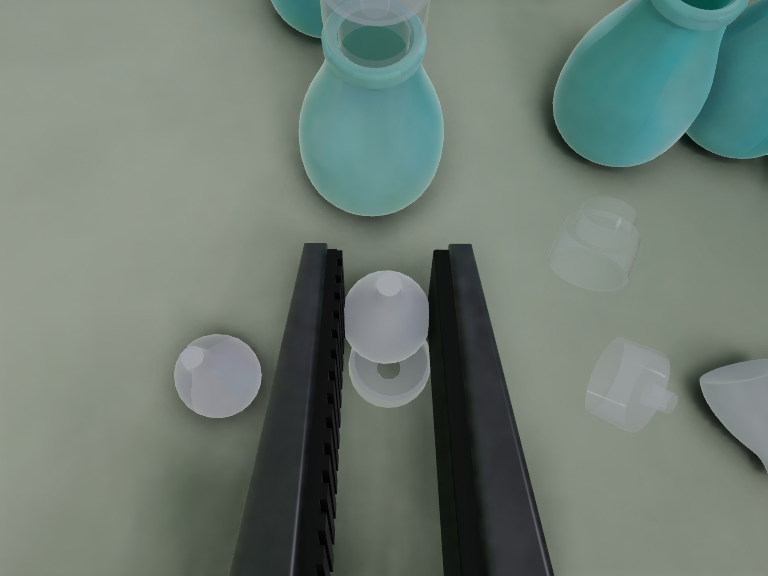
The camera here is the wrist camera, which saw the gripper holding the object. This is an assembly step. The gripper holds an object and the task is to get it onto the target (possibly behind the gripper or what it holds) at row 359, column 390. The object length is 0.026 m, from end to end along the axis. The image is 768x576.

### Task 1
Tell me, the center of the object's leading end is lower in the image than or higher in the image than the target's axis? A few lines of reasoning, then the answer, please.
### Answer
Leading end at x=385, y=321, target at x=390, y=359
Gap along the axis ≈ 6.9 mm
Pushed straight on, it lands at x=384, y=328
Its miss has a component of 30.2 px up in the image
Scale that way ≈ 4.17 px/mm
Offset = 30.2 / 4.17 = 7.2 mm
=> Higher
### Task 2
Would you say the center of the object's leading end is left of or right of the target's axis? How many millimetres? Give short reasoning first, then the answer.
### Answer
Leading end at x=385, y=321, target at x=390, y=359
Gap along the axis ≈ 6.9 mm
Pushed straight on, it lands at x=384, y=328
Its miss has a component of 6.1 px left
Scale that way ≈ 4.25 px/mm
Offset = 6.1 / 4.25 = 1.4 mm
=> 1.4 mm left
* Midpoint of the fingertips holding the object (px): x=387, y=288
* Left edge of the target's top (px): x=349, y=358
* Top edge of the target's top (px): x=390, y=319
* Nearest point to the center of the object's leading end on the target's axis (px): x=392, y=352
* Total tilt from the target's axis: 1°
